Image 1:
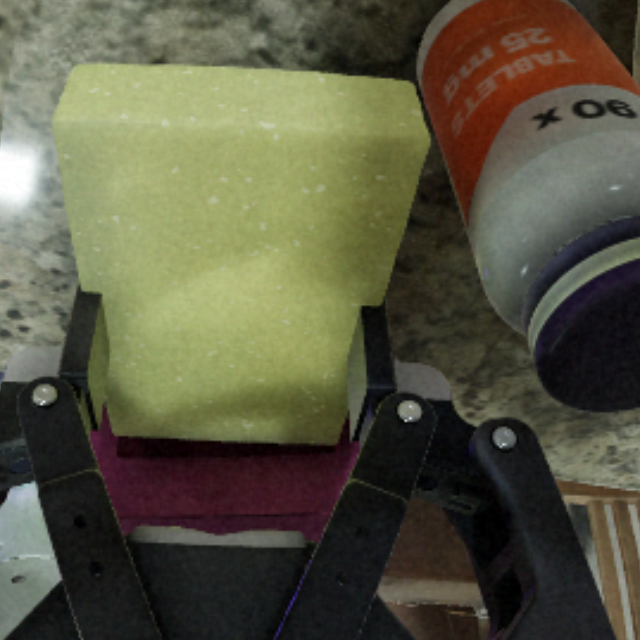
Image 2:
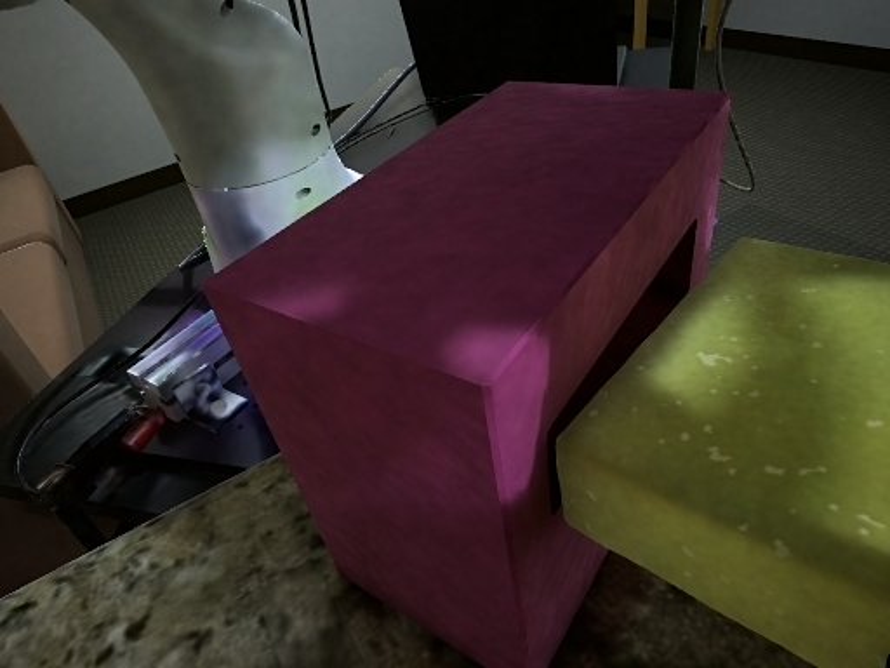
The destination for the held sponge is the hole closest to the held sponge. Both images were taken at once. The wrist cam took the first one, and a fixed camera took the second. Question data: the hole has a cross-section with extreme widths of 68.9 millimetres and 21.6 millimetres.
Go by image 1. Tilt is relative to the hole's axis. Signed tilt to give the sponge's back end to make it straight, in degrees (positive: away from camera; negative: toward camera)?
+5°
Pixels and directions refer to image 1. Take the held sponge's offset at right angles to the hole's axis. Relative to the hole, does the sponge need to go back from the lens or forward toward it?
Forward toward the lens, 1.7 mm.
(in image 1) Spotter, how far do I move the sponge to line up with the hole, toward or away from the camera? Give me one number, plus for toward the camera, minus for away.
+1.7 mm
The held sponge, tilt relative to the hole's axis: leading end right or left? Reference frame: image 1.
Left
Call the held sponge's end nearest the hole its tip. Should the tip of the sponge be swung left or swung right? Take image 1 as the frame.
It should be swung right.
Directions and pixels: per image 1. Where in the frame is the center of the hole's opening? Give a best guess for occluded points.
[227, 427]
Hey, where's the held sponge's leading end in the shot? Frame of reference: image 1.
[225, 414]
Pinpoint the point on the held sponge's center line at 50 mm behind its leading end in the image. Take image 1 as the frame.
[230, 311]
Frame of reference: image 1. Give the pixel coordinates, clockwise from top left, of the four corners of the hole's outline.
[123, 402], [336, 394], [341, 452], [115, 459]
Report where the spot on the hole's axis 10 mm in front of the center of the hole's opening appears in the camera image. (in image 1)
[224, 409]
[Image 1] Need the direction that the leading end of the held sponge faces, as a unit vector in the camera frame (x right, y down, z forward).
[-0.08, 0.61, 0.79]
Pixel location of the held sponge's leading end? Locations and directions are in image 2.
[657, 362]
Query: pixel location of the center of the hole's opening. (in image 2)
[633, 349]
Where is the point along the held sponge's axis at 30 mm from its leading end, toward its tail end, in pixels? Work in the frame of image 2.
[838, 424]
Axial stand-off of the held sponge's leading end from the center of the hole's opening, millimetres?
4.7 mm
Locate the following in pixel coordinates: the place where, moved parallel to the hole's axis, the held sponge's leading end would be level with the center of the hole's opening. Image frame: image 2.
[633, 355]
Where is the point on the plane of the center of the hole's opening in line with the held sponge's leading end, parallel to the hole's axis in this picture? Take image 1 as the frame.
[227, 422]
